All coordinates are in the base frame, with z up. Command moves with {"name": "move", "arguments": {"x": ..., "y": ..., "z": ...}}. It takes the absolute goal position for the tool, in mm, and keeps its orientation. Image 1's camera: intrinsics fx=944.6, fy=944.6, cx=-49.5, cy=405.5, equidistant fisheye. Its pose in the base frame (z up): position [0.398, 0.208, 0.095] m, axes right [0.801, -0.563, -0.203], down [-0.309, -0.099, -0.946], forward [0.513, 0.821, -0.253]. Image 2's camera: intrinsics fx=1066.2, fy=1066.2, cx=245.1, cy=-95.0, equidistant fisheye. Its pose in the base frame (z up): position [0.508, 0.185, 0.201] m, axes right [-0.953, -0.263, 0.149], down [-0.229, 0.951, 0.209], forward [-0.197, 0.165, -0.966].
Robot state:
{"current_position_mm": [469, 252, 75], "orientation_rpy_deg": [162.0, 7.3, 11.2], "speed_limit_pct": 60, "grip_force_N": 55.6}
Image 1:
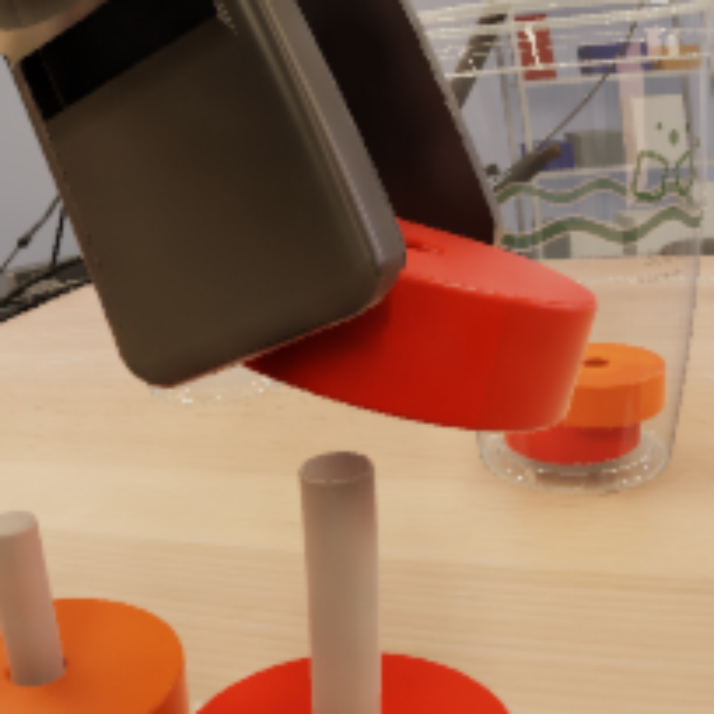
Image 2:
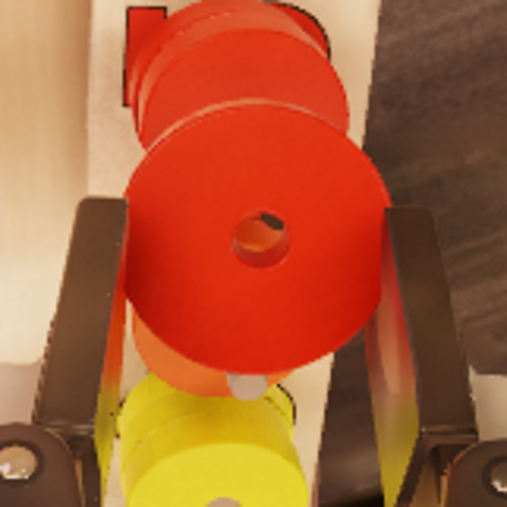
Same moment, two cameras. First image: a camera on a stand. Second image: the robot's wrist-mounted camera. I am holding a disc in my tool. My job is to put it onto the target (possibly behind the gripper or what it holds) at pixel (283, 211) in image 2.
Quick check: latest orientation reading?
[162.0, 7.3, 11.2]
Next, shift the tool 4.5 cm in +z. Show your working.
Now at [469, 252, 75]
Move by [0, 0, 45]
x: 469 + 0 = 469
y: 252 + 0 = 252
z: 75 + 45 = 120
Final answer: {"name": "move", "arguments": {"x": 469, "y": 252, "z": 120}}
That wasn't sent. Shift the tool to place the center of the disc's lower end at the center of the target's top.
{"name": "move", "arguments": {"x": 463, "y": 253, "z": 67}}
